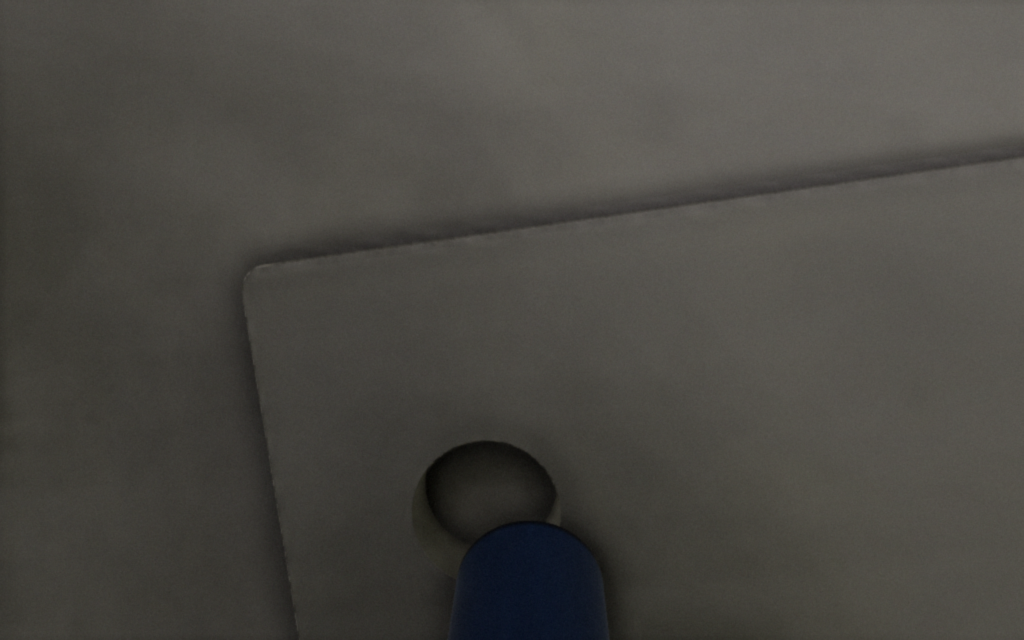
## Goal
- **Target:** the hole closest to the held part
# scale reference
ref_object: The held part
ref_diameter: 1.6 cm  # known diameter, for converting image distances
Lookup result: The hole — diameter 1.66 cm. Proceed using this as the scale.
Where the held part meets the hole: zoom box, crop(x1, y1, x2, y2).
crop(280, 250, 670, 640)
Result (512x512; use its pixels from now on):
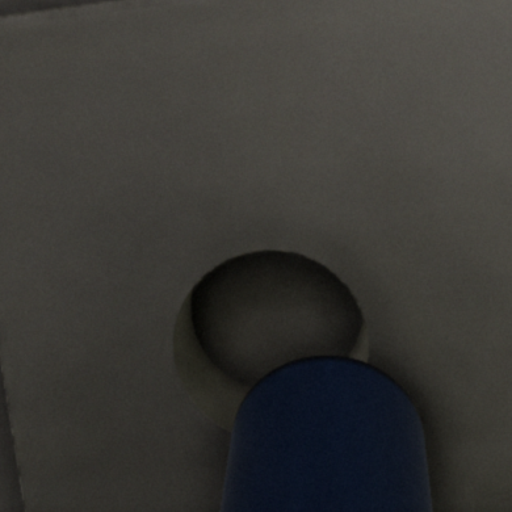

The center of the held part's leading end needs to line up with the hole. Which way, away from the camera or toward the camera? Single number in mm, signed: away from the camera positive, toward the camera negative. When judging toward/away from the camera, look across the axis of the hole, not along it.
-6

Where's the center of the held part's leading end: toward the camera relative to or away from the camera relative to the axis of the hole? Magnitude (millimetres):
away, 6 mm

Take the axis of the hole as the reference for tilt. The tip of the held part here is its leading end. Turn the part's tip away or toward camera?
away

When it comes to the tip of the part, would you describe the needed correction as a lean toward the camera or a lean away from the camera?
Away

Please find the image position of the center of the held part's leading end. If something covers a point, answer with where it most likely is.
(327, 438)

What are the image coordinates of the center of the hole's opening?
(270, 346)

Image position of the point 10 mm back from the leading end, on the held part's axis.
(326, 509)

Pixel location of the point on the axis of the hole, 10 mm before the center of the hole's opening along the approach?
(265, 382)

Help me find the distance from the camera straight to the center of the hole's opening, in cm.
11.4 cm

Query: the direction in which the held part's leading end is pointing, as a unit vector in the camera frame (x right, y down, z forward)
[0.03, -0.28, 0.96]

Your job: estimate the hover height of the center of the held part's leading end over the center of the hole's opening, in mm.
5 mm

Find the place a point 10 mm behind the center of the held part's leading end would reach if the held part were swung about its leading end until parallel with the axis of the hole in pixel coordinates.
(327, 486)

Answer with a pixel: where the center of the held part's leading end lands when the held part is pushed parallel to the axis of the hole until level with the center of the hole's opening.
(327, 418)

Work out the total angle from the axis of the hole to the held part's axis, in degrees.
11.1 degrees
